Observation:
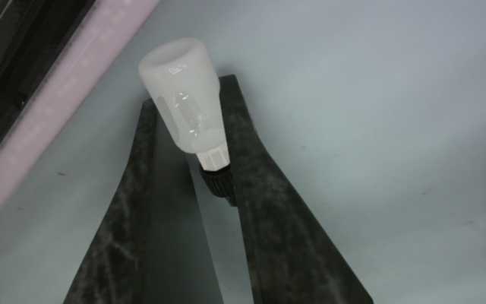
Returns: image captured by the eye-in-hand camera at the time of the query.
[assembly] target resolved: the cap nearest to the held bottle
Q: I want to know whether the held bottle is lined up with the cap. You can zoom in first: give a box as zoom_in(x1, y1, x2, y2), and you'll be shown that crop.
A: zoom_in(80, 40, 260, 220)
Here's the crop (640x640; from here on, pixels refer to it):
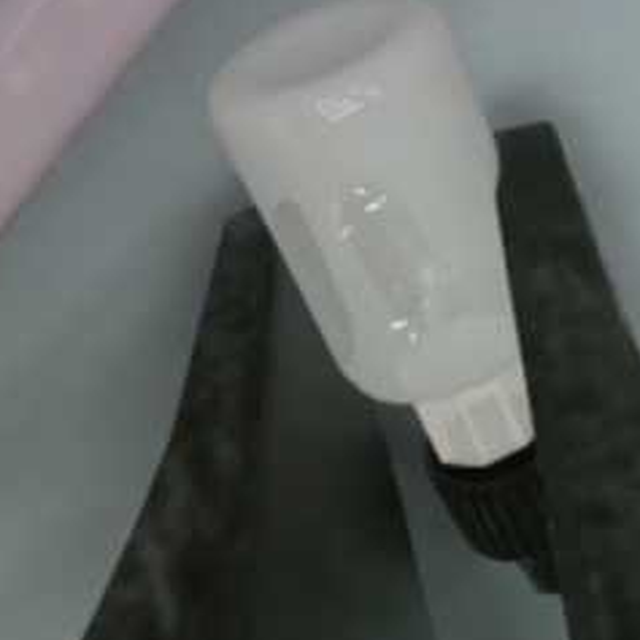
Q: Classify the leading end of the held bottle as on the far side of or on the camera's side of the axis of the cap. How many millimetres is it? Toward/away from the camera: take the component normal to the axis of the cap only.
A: Camera's side, 6 mm
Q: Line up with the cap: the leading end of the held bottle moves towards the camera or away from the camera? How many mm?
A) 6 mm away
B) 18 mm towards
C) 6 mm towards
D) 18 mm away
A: A
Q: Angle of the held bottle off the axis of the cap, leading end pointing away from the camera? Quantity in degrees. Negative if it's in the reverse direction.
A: -3.6
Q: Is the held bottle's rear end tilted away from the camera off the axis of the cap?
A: Yes
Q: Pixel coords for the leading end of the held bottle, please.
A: [488, 424]
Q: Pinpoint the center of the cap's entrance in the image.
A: [493, 433]
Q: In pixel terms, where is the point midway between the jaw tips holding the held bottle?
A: [444, 266]
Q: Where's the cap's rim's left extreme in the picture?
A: [433, 462]
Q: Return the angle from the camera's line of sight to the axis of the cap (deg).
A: 50.0°
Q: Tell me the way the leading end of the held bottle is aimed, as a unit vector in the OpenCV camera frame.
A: [0.29, 0.75, 0.59]
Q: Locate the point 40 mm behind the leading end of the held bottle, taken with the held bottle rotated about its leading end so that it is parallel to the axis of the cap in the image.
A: [319, 67]
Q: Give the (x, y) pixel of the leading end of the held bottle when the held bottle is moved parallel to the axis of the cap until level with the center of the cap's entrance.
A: [509, 469]
